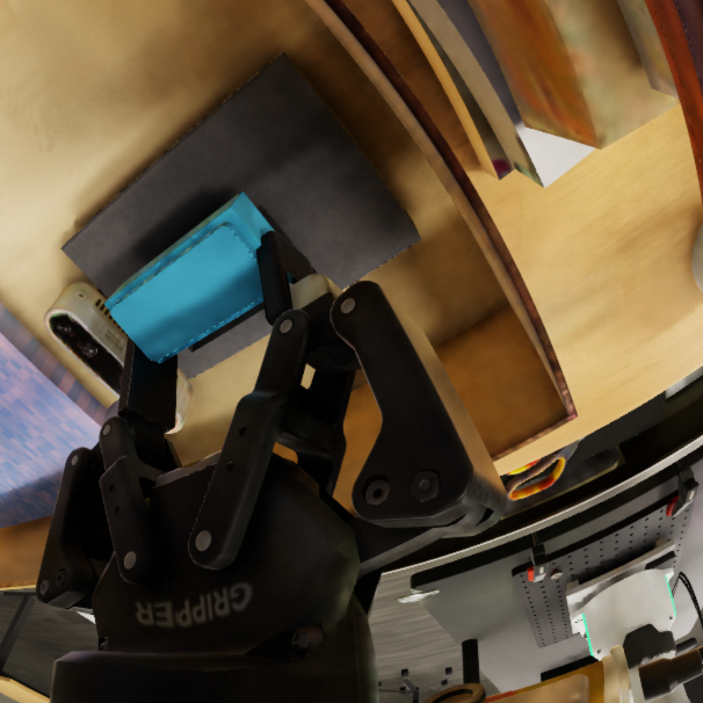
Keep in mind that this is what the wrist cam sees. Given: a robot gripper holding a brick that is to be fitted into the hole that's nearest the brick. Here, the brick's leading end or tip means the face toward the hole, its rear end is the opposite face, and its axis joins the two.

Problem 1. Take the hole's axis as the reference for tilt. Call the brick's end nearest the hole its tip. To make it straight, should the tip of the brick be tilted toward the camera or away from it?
The tip should be tilted 1.7° toward the camera.
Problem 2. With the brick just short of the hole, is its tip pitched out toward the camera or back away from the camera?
Back away from the camera
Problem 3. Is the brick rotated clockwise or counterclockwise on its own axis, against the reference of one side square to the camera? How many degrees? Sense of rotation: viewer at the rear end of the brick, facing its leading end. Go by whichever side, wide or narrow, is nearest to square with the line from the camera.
Clockwise, 18.6°
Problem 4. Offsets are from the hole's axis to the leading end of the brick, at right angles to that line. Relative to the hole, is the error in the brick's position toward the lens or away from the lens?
Toward the lens
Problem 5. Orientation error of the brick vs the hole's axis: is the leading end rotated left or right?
Right
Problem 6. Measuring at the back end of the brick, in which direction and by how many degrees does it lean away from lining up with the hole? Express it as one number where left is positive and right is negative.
+6.2°
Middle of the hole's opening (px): (223, 285)
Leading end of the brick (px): (205, 272)
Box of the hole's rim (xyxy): [136, 204, 318, 352]
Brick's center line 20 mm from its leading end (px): (189, 295)
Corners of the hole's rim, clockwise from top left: (136, 295), (260, 204), (318, 274), (192, 352)
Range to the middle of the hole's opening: 20.3 cm
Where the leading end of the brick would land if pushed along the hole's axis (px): (210, 258)
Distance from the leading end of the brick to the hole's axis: 13.3 mm
